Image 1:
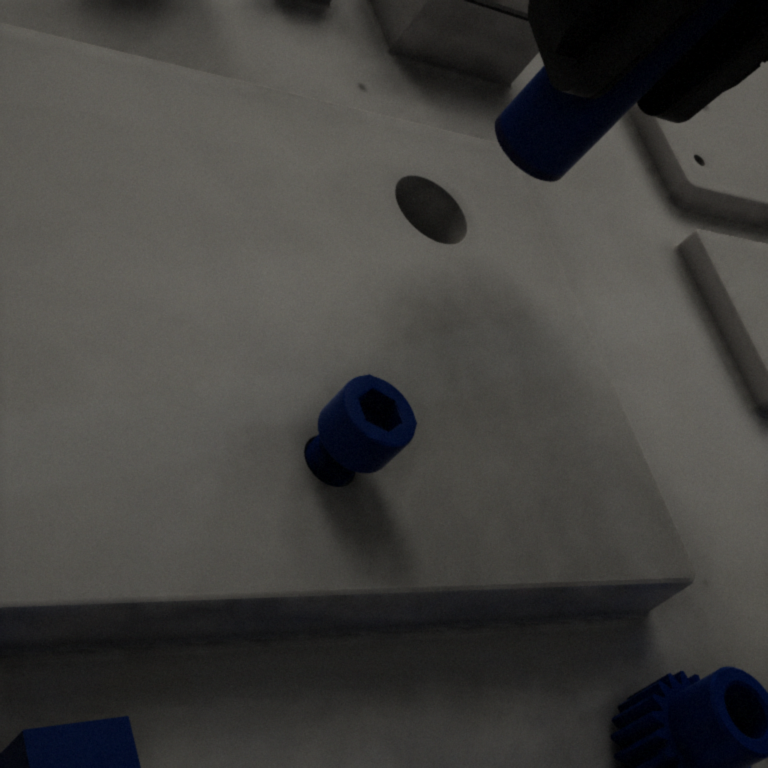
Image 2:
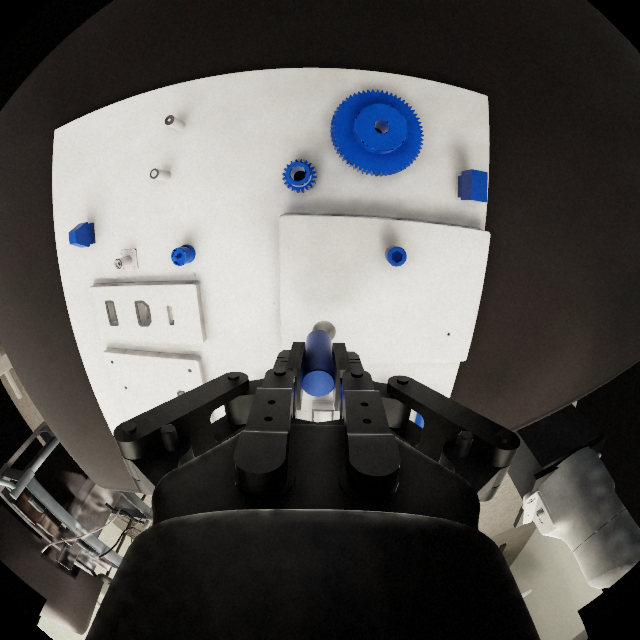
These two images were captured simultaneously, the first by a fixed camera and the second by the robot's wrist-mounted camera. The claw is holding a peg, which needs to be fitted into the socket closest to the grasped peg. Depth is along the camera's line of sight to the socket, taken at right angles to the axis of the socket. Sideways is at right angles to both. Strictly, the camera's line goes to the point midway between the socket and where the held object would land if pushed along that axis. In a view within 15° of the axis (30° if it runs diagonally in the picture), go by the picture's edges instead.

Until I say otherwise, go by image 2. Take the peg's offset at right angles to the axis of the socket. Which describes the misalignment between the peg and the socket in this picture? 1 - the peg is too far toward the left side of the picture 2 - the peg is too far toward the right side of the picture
1
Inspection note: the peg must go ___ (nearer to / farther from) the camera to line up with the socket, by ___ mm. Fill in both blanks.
Farther from, 4.6 mm
